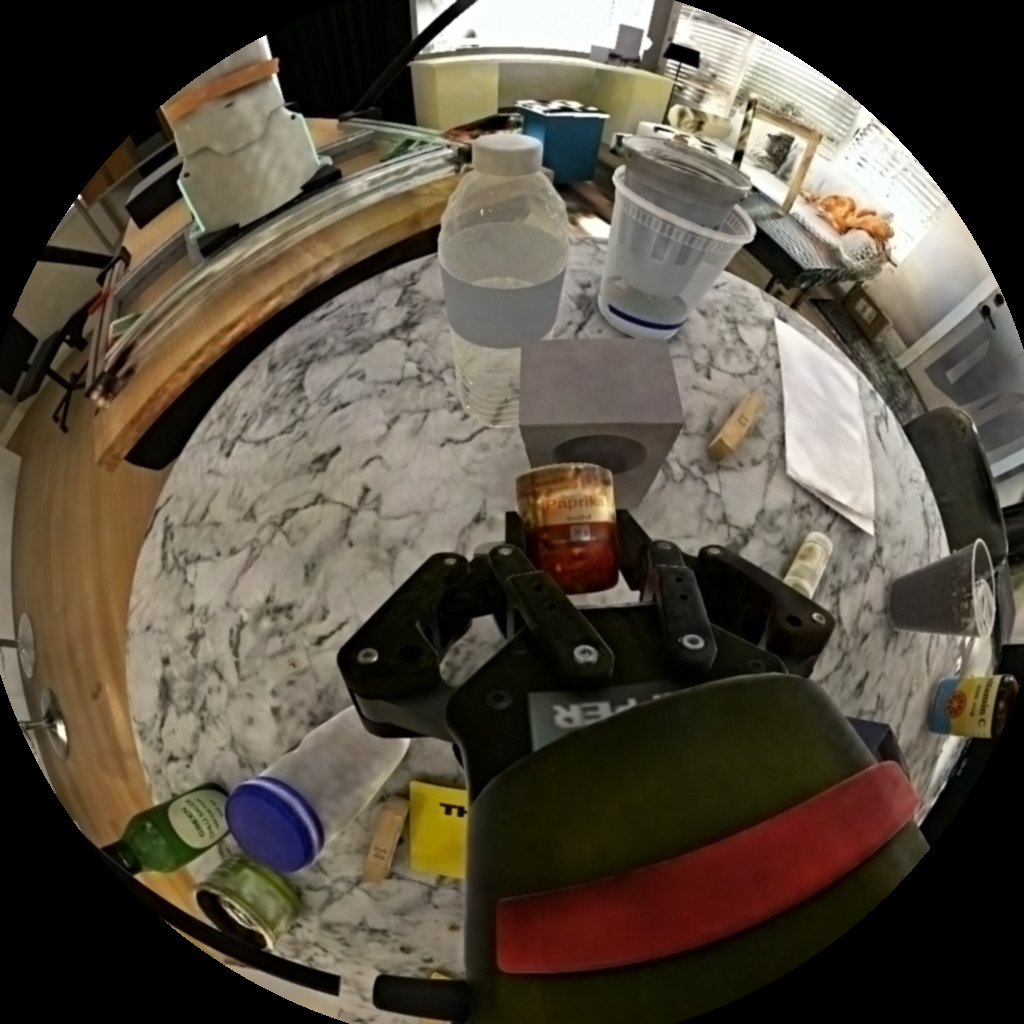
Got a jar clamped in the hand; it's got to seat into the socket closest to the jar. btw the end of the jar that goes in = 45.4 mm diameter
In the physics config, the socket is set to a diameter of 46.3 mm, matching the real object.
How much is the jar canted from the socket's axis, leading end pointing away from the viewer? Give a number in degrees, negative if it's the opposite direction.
-9
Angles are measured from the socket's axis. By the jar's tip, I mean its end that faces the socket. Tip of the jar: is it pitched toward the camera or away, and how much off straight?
Toward, 9°
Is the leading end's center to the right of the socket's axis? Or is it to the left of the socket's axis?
Left
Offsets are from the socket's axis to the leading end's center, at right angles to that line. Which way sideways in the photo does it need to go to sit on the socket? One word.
right
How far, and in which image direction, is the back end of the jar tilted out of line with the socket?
4° to the right
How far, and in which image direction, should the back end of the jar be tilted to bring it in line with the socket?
4° to the left
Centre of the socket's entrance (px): (599, 457)
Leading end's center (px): (562, 471)
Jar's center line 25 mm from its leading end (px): (567, 525)
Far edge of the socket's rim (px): (597, 475)
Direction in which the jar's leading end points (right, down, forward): [-0.07, -0.99, 0.13]
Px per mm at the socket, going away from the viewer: 0.9
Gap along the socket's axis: 7 mm
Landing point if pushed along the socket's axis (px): (562, 457)
